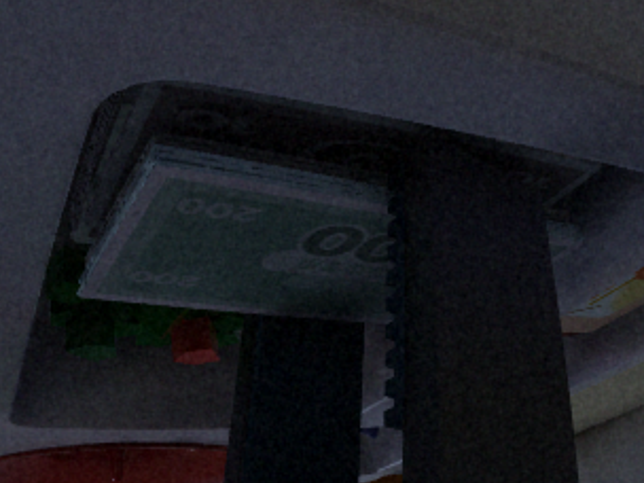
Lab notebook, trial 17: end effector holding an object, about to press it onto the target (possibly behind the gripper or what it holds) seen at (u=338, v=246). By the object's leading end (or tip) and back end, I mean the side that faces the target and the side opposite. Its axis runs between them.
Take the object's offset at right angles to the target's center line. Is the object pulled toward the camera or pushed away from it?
pulled
